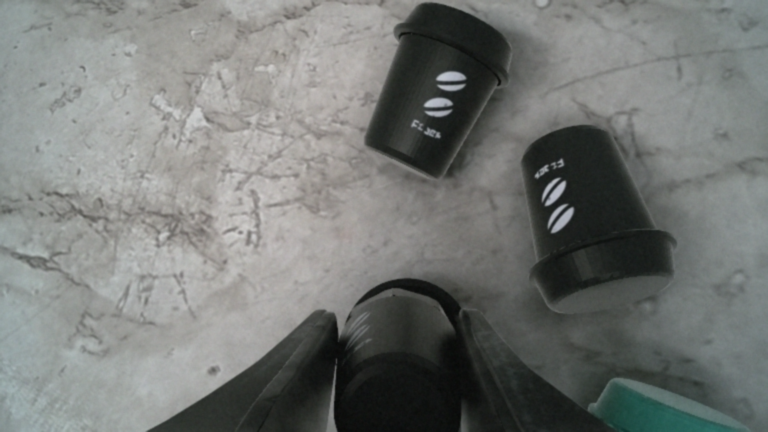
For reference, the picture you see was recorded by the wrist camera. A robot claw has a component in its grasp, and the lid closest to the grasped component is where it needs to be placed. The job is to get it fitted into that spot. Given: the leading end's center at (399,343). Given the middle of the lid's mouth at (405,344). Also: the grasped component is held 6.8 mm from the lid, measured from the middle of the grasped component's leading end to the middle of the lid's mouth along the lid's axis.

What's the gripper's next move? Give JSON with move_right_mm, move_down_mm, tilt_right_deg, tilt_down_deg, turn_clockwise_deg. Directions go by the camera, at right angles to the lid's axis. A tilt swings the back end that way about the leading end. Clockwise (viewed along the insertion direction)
{"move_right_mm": 0.6, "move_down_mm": 0.0, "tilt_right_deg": -9, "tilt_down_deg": -23, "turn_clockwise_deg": 0}
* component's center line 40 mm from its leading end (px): (397,415)
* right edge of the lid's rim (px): (465,344)
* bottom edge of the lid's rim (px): (406,407)
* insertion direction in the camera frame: [0.20, 0.24, 0.95]
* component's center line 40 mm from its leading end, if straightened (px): (364,335)
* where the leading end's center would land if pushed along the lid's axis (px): (403,344)
